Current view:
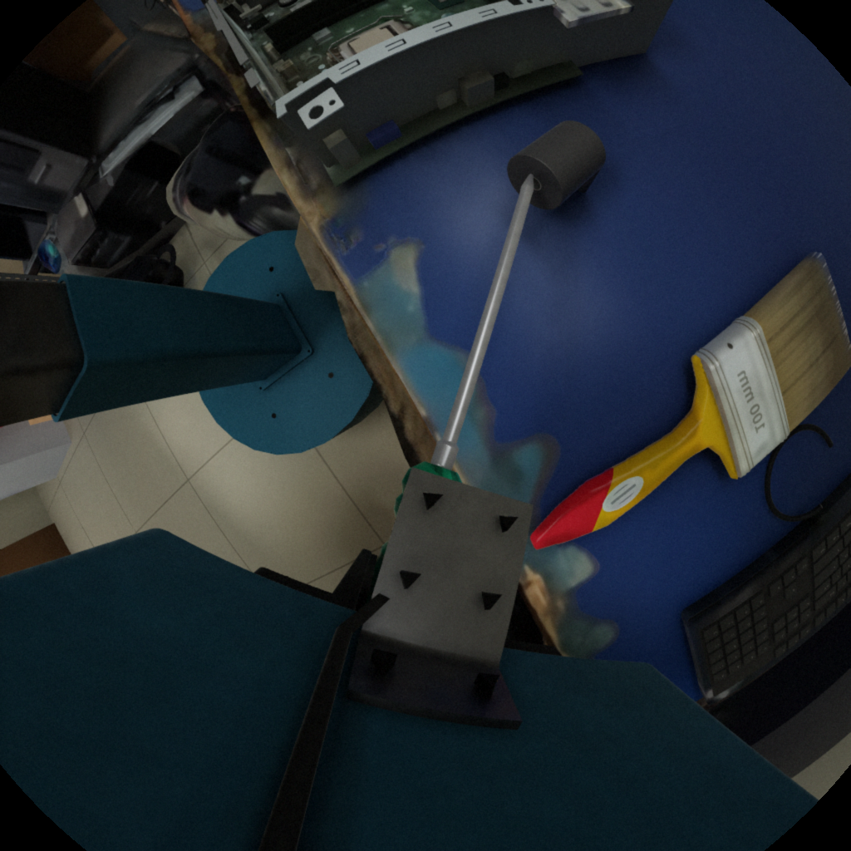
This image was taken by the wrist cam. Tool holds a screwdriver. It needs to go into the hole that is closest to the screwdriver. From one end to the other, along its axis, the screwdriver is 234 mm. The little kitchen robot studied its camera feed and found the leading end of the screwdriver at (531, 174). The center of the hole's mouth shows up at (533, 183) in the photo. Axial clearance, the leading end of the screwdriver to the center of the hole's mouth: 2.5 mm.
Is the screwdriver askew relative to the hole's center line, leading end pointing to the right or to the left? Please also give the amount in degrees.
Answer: Left, 22°
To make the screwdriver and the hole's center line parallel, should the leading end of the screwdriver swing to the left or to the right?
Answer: Right
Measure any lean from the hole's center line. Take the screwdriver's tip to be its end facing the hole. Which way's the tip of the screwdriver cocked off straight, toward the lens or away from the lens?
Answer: Away
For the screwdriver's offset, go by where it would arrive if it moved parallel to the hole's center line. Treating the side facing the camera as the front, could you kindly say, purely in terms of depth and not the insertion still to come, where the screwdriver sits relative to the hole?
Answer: In front of it
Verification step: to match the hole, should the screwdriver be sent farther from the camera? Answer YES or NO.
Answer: YES
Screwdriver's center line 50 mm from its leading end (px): (509, 247)
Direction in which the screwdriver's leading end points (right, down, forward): [0.32, -0.94, 0.06]
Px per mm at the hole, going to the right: 1.9
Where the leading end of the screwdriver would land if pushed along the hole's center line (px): (534, 172)
